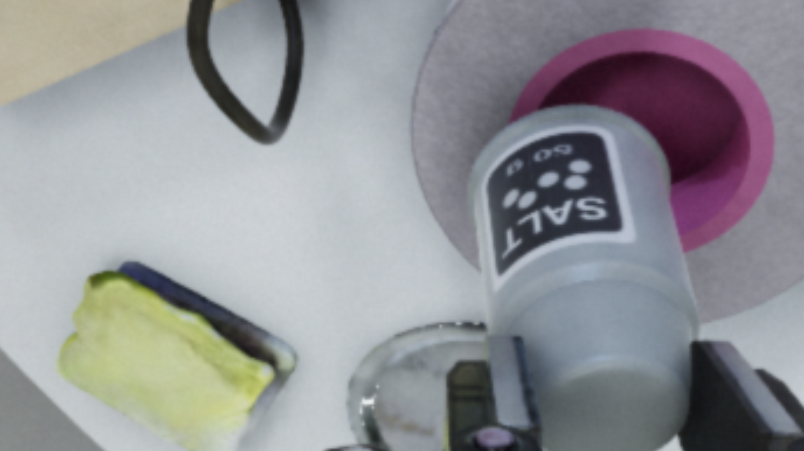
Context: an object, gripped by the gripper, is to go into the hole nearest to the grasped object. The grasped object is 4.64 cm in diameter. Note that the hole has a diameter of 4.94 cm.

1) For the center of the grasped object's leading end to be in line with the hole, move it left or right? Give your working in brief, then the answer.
Leading end at (566, 190), hole at (635, 154)
Gap along the axis ≈ 5.3 mm
Pushed straight in, it lands at (568, 178)
Its miss has a component of 62.9 px left
Scale that way ≈ 4.38 px/mm
Offset = 62.9 / 4.38 = 14.4 mm
Answer: right
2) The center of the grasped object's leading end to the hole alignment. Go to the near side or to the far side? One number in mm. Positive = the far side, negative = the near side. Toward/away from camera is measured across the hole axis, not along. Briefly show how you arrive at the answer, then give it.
Leading end at (566, 190), hole at (635, 154)
Gap along the axis ≈ 5.3 mm
Pushed straight in, it lands at (568, 178)
Its miss has a component of 30.5 px to the far side
Scale that way ≈ 3.77 px/mm
Offset = 30.5 / 3.77 = 8.1 mm
Answer: -8.1
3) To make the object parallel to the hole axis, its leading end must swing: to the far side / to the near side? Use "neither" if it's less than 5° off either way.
neither
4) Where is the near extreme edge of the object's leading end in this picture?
(576, 101)
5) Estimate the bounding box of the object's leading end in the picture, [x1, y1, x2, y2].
[467, 101, 667, 267]
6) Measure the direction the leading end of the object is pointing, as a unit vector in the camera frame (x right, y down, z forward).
[0.01, -0.66, 0.75]
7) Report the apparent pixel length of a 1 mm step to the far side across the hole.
3.9
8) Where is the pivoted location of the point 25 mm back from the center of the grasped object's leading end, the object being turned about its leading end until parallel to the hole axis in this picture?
(555, 253)
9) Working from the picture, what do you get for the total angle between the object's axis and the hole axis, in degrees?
12
